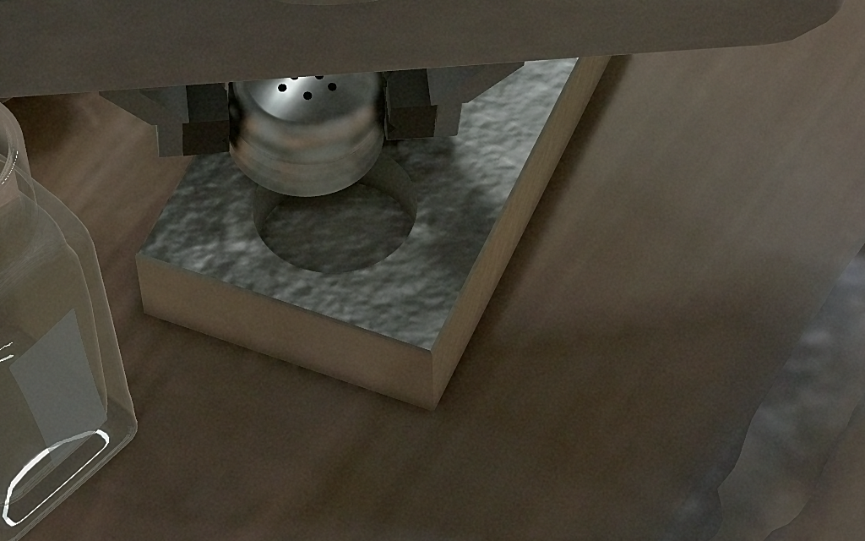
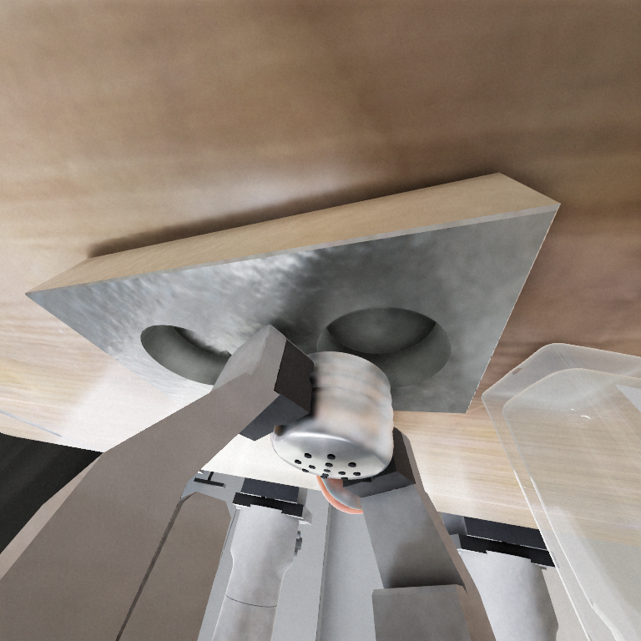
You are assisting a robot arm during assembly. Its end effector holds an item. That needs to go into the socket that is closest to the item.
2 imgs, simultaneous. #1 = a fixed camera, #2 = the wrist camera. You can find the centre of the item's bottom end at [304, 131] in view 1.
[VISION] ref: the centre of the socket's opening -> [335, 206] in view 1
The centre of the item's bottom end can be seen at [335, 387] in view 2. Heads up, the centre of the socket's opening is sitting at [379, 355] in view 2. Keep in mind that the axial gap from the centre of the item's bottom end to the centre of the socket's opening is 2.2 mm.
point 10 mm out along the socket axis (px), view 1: [332, 176]
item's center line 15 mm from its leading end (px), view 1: [305, 87]
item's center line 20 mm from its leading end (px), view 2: [328, 458]
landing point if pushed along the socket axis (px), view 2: [336, 381]
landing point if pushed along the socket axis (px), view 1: [305, 137]

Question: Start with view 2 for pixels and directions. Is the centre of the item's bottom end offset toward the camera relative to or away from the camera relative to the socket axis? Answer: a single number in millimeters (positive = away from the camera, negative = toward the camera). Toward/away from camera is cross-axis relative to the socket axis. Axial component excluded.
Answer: 14.8

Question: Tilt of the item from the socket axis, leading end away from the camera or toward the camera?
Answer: away

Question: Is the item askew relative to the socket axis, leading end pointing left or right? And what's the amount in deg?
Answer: left, 1 degree

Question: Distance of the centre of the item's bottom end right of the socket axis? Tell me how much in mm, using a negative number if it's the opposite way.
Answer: -11.9

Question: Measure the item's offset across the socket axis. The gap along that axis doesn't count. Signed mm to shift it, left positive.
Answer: -11.9 mm

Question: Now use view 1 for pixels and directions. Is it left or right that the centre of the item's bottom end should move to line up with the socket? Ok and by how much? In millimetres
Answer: right, 5.0 mm

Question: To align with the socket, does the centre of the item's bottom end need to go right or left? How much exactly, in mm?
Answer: right, 5.0 mm
